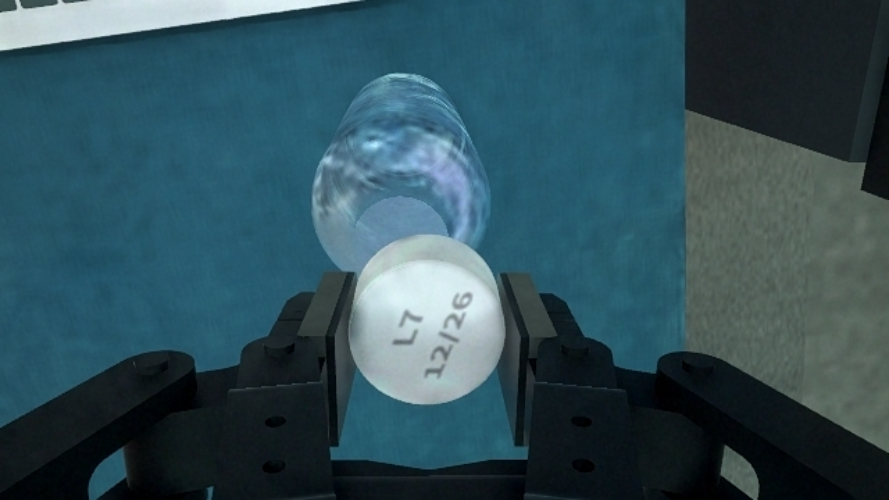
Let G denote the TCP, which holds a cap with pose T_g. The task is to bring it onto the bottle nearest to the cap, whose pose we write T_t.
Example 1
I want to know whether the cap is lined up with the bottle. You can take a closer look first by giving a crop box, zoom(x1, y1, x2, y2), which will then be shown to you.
zoom(250, 90, 560, 400)
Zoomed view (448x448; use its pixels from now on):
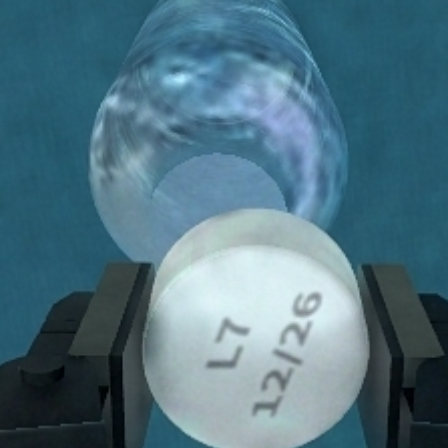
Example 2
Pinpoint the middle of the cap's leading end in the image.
[255, 307]
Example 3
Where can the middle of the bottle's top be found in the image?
[218, 221]
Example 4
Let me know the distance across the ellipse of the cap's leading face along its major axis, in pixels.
208 px
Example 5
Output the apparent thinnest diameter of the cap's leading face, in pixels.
193 px
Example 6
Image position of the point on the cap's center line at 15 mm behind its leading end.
[256, 347]
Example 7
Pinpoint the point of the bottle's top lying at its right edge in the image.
[288, 218]
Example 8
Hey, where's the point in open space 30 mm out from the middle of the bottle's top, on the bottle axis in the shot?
[218, 280]
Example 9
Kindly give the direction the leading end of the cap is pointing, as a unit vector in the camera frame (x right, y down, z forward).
[-0.04, -0.30, 0.95]
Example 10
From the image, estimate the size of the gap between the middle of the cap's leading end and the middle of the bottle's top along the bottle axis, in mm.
35 mm
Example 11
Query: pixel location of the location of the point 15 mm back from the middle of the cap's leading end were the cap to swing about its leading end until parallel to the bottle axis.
[259, 349]
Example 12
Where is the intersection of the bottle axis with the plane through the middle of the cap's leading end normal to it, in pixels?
[218, 293]
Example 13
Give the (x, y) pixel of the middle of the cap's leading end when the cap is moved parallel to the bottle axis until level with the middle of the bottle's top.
[248, 233]
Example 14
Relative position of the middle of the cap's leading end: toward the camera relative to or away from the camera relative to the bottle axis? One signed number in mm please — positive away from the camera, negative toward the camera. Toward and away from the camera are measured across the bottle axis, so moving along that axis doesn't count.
+3
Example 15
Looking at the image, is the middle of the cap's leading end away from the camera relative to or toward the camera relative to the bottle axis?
Away
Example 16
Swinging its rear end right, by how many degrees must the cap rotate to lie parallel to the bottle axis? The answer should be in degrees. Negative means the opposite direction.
+1
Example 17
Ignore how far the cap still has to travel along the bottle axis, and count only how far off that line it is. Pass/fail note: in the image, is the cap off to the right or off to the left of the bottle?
Off to the right
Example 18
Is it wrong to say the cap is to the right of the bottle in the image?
No
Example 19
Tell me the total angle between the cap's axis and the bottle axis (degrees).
2 degrees
